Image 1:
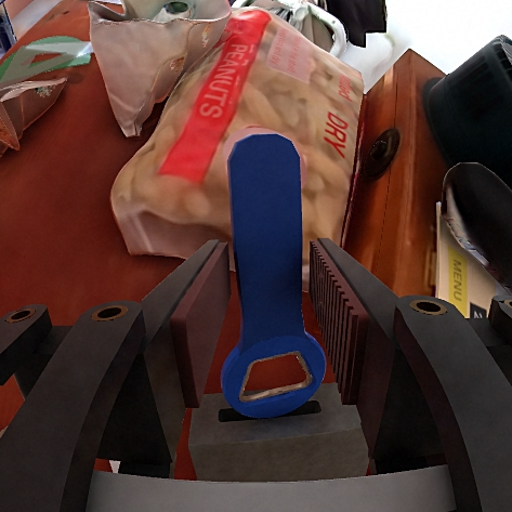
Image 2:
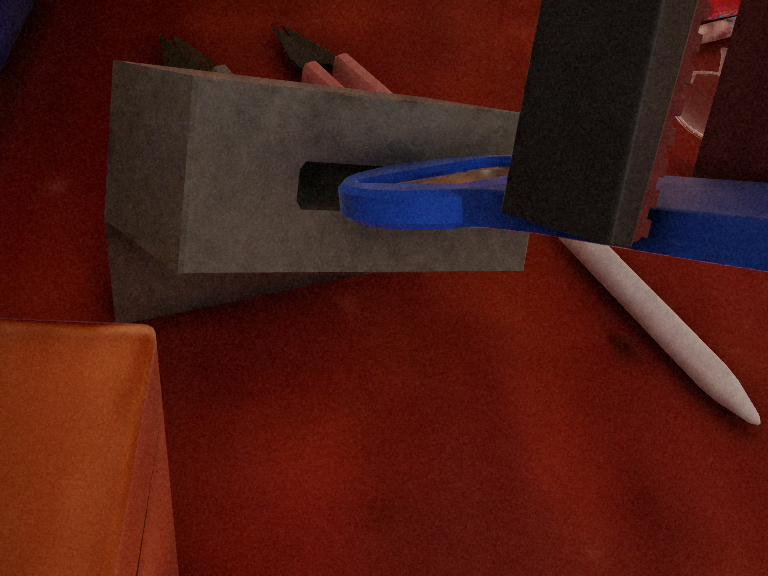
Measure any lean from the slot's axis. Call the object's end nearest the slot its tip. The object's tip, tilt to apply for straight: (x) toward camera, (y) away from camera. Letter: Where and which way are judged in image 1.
x

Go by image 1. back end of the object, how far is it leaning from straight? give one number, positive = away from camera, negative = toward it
-6°

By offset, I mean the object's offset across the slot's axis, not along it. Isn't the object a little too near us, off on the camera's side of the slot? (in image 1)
Yes

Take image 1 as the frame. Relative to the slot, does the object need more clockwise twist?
Yes.

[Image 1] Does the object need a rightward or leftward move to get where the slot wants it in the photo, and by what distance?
Leftward, 3.5 mm

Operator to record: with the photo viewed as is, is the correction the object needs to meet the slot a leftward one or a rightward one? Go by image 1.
Leftward

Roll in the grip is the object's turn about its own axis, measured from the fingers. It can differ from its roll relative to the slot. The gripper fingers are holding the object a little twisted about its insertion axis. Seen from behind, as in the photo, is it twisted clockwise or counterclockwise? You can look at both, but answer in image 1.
Counterclockwise

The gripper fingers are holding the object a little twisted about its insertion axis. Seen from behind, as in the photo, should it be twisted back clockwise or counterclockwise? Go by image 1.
Clockwise

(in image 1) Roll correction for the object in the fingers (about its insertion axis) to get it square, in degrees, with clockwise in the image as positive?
17°
